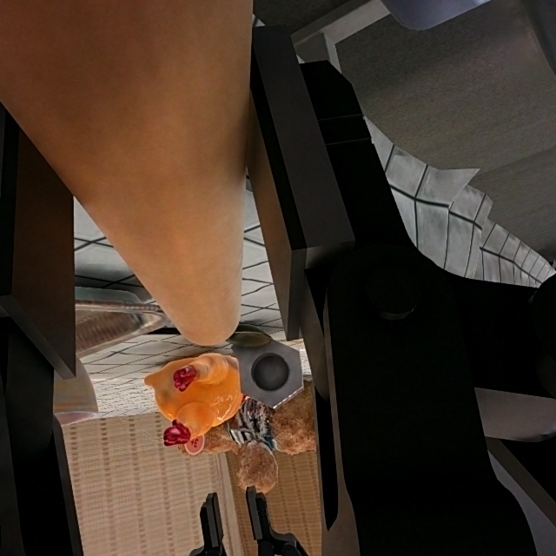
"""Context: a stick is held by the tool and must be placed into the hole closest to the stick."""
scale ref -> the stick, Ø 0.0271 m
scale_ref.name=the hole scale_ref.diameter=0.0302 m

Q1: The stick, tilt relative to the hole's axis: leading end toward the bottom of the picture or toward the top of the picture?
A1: up
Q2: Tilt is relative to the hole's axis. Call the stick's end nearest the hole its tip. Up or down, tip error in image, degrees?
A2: Up 2°
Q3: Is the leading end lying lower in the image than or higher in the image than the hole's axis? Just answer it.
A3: higher
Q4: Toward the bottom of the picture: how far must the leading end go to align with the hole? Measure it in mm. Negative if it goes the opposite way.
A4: 3
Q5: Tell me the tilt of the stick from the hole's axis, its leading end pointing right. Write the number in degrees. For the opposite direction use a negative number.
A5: -8
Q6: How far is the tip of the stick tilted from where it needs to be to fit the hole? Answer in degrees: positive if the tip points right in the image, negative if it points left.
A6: -8°
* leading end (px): (207, 312)
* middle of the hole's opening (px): (270, 371)
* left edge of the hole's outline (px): (251, 371)
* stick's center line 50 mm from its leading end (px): (200, 289)
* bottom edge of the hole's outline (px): (270, 391)
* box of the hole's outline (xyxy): [251, 352, 289, 391]
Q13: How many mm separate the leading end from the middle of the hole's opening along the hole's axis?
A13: Hard to tell from nearly end-on: about 198 to 247 mm. A look from the side would settle it.
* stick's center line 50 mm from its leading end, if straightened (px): (180, 284)
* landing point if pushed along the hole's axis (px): (261, 368)
